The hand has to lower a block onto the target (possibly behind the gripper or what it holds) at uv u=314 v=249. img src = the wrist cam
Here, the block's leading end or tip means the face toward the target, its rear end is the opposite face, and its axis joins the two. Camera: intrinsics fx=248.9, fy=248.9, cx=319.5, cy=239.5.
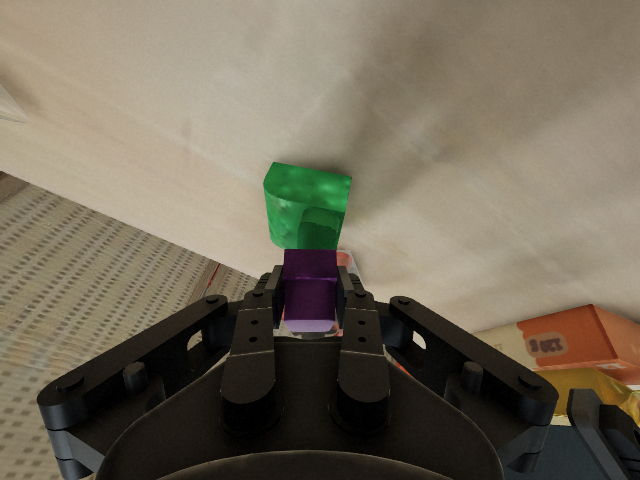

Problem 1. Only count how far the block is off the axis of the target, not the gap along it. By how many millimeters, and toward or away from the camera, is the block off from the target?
2.7 mm toward the camera.

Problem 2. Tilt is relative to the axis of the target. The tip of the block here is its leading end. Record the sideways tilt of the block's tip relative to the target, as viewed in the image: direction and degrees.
Left, 12.8°

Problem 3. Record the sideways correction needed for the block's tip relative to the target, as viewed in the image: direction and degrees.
Right, 12.8°

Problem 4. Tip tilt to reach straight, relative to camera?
9.7° away from the camera.

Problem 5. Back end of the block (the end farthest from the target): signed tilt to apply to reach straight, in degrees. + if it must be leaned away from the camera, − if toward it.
-9.7°
